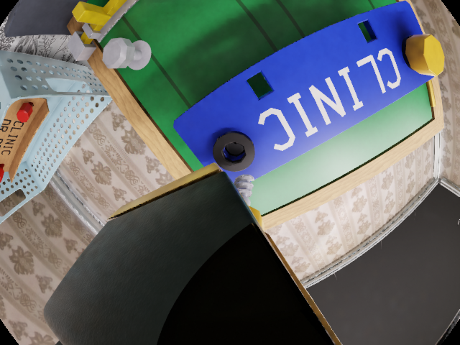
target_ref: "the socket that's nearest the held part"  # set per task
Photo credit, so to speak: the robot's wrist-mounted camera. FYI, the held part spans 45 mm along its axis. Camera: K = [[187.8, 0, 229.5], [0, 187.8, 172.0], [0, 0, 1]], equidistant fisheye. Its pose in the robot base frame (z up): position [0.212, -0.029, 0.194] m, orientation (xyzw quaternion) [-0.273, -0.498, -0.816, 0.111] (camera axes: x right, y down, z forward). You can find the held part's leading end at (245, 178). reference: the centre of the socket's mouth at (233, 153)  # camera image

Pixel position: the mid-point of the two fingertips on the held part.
(239, 218)
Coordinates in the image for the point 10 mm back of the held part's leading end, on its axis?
(242, 190)
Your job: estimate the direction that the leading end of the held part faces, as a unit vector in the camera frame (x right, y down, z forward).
[0.21, -0.61, 0.77]
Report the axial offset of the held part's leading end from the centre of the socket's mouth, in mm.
9.7 mm
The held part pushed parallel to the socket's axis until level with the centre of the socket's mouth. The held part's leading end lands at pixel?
(245, 169)
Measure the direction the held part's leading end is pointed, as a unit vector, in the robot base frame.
[-0.19, 0.98, -0.07]
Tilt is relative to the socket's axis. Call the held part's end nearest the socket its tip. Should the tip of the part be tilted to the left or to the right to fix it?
The tip should be tilted to the left.
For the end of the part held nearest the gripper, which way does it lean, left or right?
left
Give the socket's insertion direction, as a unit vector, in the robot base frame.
[0.00, 1.00, 0.00]
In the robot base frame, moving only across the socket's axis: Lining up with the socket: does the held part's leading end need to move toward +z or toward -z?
-z
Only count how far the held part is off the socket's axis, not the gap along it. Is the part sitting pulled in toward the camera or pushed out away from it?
Pushed out away from the camera, 9.8 mm.
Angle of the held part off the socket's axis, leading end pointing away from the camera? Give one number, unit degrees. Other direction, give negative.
-10
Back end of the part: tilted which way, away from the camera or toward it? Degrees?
Away from the camera, 10°
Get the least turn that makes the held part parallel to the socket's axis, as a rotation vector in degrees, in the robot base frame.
[4, 0, -11]
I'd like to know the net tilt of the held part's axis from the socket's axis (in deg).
12°
